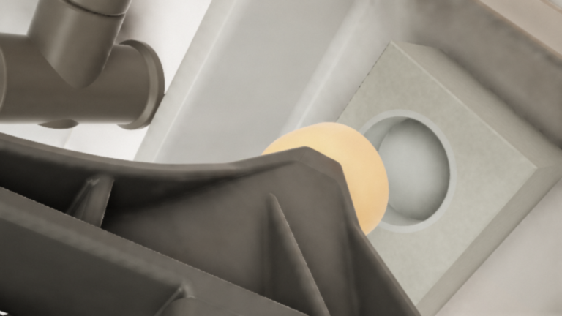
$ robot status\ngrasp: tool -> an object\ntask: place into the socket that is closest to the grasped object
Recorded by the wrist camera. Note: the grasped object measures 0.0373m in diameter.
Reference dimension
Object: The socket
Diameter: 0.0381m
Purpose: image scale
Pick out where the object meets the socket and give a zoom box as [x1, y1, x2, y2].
[240, 26, 530, 316]
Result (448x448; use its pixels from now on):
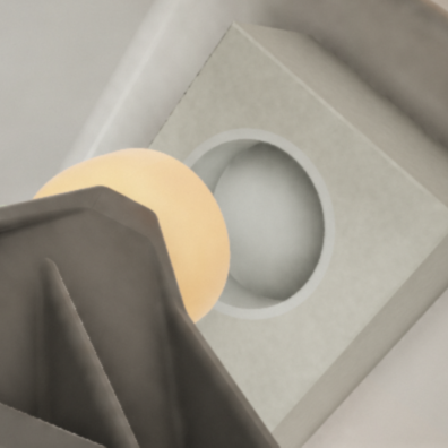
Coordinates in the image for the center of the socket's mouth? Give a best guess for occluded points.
[245, 224]
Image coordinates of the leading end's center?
[144, 240]
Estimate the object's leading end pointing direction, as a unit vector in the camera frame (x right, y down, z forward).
[0.56, -0.23, 0.80]
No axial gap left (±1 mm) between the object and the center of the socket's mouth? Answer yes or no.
no
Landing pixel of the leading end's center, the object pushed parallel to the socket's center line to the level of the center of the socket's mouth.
[242, 228]
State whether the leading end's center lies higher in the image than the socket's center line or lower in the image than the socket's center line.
lower
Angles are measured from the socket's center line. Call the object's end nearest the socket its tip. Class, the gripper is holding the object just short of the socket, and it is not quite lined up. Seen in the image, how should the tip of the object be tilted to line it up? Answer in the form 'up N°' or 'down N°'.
down 11°
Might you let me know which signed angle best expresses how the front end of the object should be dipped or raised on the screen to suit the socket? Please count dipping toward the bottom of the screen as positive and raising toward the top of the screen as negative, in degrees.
+11°
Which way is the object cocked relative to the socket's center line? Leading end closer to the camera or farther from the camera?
farther
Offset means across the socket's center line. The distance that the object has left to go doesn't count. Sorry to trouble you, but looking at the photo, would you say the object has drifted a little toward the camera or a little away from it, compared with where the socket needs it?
away
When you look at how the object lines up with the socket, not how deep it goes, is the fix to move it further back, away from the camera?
No
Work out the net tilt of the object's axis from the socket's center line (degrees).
12
